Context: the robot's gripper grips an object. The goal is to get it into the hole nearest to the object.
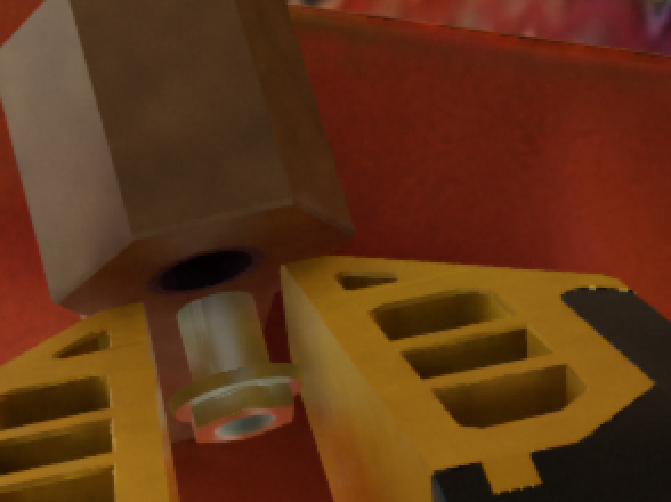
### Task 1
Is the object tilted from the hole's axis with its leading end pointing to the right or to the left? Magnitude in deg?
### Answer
1 degree right
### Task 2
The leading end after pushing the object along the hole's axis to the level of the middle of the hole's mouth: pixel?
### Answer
(207, 279)
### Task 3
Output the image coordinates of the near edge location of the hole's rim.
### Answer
(201, 255)
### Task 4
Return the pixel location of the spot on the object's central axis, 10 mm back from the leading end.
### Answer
(238, 398)
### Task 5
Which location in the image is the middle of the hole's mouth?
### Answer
(205, 271)
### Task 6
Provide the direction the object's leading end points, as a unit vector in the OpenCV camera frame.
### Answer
[-0.21, -0.93, 0.30]
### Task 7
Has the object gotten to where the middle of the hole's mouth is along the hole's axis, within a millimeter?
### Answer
No
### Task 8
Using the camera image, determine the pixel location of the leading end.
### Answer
(214, 306)
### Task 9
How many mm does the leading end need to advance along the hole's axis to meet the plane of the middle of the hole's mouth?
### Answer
3 mm
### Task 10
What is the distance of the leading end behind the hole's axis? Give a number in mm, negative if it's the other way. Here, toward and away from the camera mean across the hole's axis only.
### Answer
3
